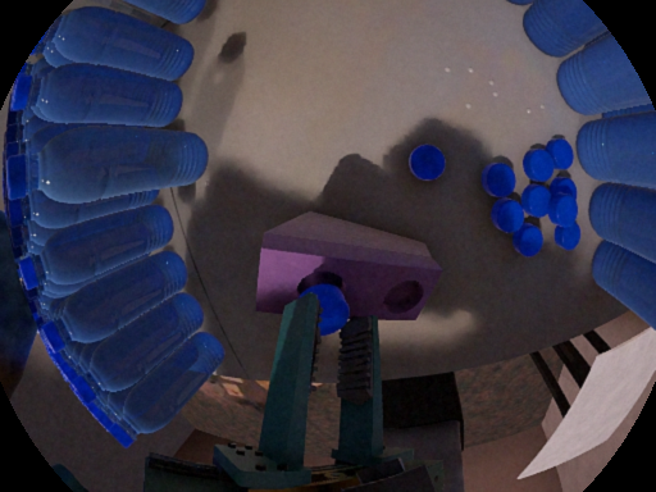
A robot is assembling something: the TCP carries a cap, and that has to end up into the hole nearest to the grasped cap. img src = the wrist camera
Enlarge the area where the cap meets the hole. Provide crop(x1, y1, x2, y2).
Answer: crop(270, 230, 400, 360)
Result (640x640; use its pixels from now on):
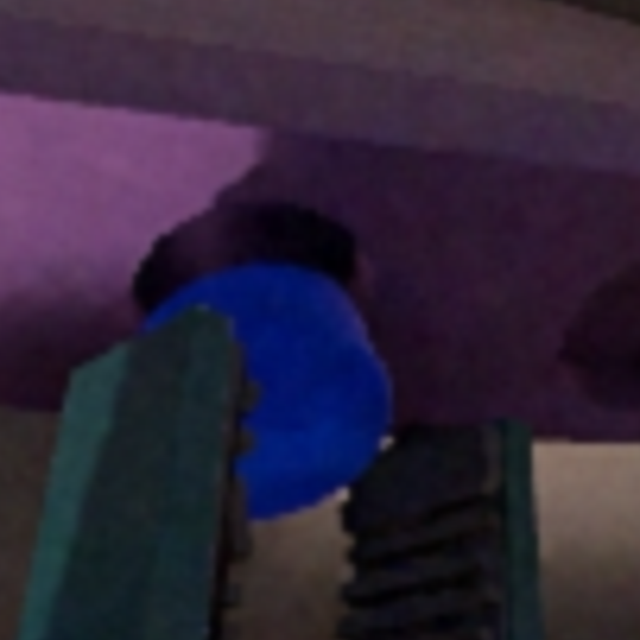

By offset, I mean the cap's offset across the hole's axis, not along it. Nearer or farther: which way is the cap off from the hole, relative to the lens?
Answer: Farther

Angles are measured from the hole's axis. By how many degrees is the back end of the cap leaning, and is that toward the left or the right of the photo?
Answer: 8°, toward the right.

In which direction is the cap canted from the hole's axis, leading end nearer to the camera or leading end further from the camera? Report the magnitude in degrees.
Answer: 1° further
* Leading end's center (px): (246, 362)
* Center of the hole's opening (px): (250, 302)
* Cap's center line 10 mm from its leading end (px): (268, 418)
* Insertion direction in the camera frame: [-0.14, -0.48, 0.86]
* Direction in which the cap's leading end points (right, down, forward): [-0.27, -0.45, 0.85]
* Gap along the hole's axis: 6.2 mm
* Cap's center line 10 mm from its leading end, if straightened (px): (256, 421)
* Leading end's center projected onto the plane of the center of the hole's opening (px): (240, 329)
